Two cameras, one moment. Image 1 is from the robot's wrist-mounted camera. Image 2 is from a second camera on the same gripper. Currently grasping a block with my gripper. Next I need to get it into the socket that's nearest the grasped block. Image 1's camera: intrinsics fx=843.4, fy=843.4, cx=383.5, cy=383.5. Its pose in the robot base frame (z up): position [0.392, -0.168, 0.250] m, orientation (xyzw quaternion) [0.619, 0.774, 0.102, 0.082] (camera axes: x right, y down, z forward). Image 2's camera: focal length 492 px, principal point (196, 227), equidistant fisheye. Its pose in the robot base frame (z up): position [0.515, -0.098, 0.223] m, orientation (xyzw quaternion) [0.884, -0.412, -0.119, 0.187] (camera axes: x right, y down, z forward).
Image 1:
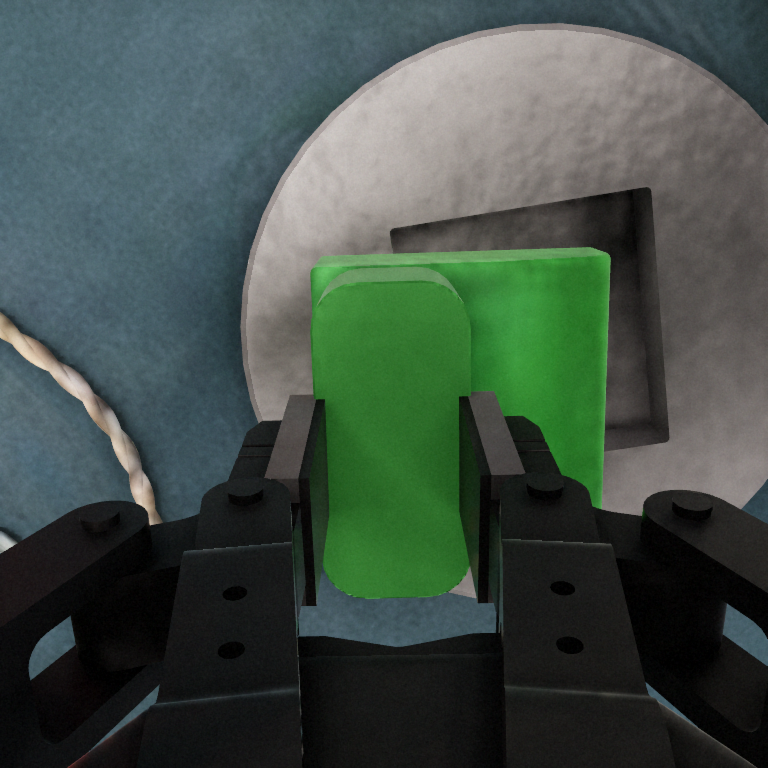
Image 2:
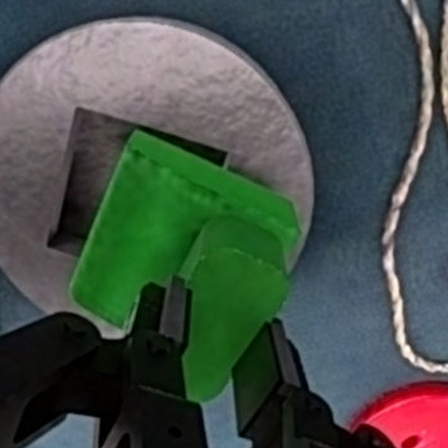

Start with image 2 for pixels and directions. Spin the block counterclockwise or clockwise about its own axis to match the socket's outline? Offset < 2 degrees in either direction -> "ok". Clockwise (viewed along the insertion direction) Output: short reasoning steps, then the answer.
Across its leading end, its midline runs from (104, 203) to (253, 269)
Matched to the socket, that would run from (101, 212) to (257, 261)
So it's rolled about 7° clockwise
=> counterclockwise
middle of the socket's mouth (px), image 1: (534, 339)
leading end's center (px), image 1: (457, 388)
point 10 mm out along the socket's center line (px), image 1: (540, 347)
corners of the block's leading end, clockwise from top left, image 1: (318, 255), (593, 246), (585, 512), (331, 519)
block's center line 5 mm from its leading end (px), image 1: (459, 393)
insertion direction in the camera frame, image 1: [0.00, -0.26, 0.97]
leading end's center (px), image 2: (180, 237)
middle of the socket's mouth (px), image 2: (131, 202)
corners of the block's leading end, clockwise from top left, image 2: (136, 127), (294, 201), (217, 327), (78, 269)
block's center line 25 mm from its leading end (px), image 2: (173, 270)
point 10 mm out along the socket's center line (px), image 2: (127, 212)
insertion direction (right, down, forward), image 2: [0.06, -0.43, 0.90]
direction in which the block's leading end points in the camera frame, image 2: [0.07, -0.44, 0.89]
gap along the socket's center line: 24.2 mm
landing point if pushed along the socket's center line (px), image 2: (185, 211)
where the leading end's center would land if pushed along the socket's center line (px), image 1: (449, 364)

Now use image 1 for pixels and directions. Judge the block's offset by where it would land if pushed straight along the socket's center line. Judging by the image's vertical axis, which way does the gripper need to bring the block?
Up
